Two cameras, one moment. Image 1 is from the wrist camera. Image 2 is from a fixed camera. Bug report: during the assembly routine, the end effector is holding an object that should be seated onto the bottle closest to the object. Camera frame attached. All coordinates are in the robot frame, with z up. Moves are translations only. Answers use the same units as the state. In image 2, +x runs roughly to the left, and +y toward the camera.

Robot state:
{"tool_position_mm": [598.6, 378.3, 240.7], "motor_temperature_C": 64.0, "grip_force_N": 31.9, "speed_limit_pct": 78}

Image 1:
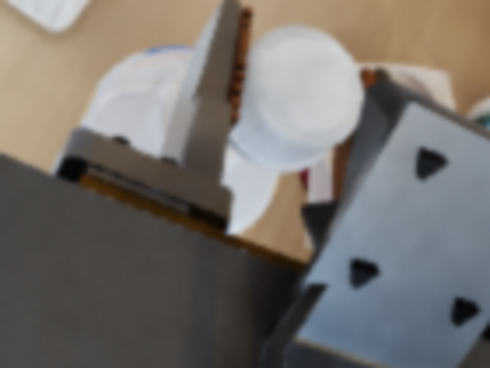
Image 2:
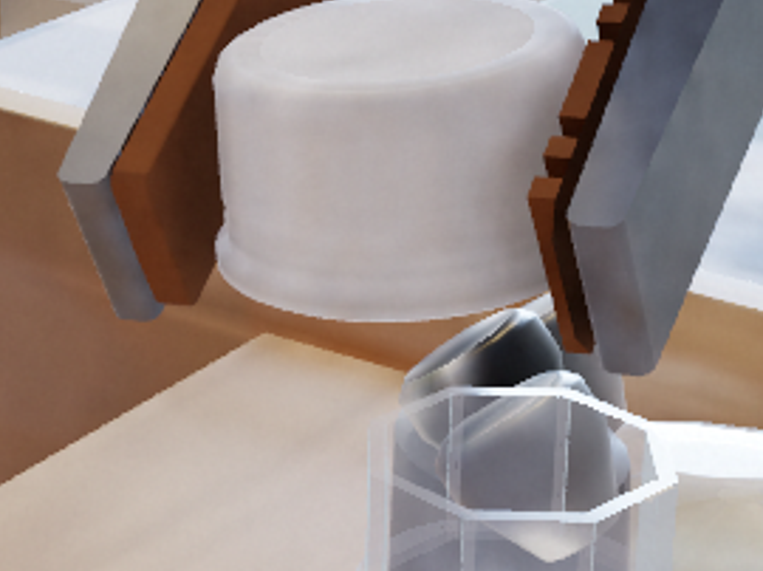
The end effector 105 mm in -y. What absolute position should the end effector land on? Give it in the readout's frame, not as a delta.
[598.6, 273.3, 240.7]
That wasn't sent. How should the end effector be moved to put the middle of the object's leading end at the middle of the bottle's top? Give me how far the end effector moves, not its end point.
[-7.7, 6.7, -14.3]
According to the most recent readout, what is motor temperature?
64.0 C
